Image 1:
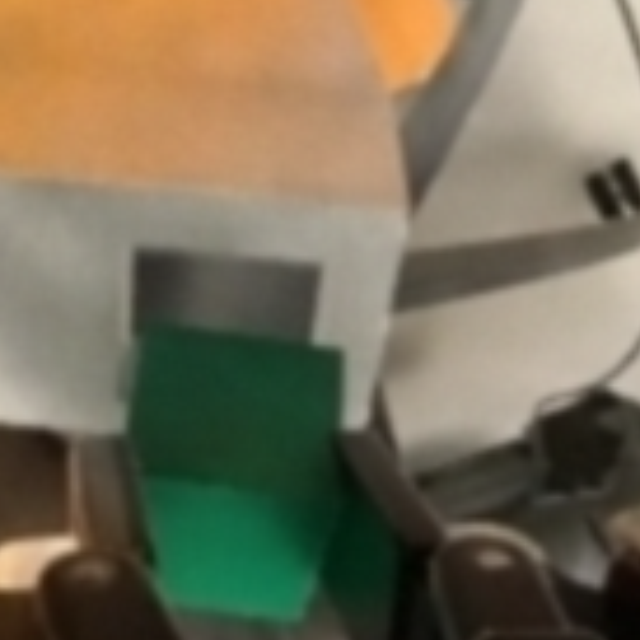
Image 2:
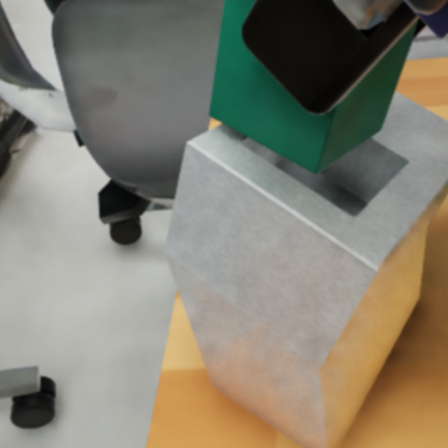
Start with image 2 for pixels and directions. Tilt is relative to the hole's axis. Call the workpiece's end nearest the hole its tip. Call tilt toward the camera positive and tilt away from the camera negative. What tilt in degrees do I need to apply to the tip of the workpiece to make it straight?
-3°

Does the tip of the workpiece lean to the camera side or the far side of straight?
It leans to the camera side, by 3°.

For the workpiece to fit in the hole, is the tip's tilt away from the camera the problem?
No

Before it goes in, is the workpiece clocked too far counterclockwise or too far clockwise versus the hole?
clockwise

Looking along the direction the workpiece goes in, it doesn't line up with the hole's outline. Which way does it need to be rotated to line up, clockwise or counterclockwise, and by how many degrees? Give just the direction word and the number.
counterclockwise 3

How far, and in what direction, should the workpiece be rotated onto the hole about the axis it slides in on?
3 degrees counterclockwise

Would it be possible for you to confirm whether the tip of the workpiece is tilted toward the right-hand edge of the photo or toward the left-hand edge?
It is tilted toward the right-hand edge.

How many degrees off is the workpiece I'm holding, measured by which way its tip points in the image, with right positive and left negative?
6°

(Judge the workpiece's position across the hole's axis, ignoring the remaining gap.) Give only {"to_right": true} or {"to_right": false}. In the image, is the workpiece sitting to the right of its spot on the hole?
{"to_right": false}

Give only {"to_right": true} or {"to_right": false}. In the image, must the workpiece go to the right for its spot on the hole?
{"to_right": true}

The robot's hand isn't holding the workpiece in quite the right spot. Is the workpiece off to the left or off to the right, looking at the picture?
It's off to the left.
